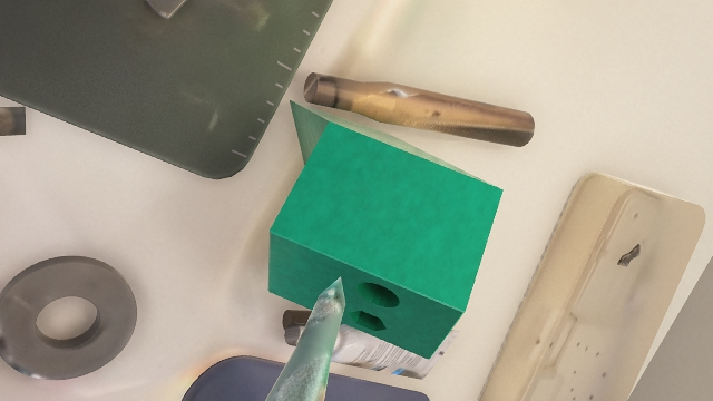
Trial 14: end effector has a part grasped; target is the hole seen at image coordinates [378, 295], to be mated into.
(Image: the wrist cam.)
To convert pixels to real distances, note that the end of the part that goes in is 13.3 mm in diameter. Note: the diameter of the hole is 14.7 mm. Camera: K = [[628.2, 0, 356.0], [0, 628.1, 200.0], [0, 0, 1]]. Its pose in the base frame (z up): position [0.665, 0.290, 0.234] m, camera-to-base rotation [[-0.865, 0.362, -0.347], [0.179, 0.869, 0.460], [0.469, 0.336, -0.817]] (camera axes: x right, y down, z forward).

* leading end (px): [340, 276]
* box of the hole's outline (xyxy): [356, 282, 399, 307]
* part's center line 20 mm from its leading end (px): [320, 333]
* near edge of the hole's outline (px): [382, 286]
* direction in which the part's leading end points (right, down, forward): [0.26, -0.69, 0.68]
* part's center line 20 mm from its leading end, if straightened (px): [313, 336]

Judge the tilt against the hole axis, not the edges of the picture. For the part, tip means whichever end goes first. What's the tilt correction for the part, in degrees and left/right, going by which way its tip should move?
4.2° right

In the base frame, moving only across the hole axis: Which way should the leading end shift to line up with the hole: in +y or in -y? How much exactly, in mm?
21 mm +y

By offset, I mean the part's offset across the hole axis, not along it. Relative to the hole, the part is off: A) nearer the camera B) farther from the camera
A

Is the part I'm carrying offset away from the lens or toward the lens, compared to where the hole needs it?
It's offset toward the lens.

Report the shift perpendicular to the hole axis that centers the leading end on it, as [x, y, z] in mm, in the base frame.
[-7.6, 21.1, -3.3]

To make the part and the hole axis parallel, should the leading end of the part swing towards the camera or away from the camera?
towards

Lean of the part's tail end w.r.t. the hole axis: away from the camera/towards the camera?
towards

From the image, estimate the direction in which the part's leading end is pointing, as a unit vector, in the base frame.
[-0.71, -0.24, -0.66]
